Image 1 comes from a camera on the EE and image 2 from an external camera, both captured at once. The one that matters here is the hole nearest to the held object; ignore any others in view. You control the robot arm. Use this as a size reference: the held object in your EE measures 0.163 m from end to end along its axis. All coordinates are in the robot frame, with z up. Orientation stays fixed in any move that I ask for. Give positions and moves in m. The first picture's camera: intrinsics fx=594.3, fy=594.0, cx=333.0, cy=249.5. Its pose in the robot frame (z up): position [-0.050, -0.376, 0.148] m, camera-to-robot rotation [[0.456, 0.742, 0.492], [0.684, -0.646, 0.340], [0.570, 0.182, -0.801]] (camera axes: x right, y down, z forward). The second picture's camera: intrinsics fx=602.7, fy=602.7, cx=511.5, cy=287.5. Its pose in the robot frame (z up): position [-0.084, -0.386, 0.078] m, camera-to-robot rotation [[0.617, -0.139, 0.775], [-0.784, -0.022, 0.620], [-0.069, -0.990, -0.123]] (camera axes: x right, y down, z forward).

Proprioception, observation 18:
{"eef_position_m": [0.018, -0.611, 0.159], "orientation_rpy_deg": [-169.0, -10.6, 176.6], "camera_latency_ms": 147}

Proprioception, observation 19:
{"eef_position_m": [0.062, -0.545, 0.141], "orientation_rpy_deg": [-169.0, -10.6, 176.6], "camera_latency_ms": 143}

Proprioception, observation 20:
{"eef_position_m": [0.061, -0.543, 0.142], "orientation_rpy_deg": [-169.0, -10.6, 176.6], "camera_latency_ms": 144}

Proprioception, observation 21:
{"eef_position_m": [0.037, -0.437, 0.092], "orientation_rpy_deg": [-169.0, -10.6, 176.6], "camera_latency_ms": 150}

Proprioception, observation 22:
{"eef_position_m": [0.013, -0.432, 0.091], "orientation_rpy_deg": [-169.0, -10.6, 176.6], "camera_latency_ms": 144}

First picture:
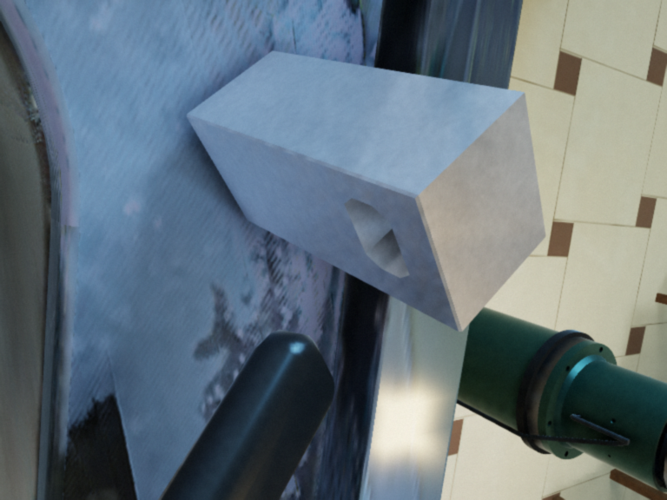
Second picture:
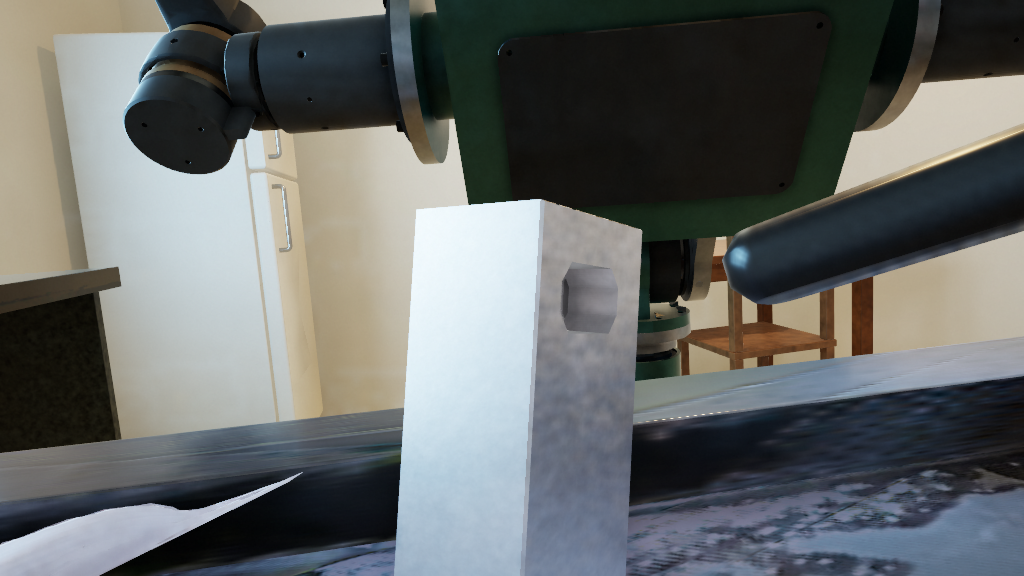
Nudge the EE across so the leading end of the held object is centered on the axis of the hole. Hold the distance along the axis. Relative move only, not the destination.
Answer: [-0.004, 0.000, -0.004]

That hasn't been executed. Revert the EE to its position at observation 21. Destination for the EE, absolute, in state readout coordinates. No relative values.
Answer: [0.037, -0.437, 0.092]
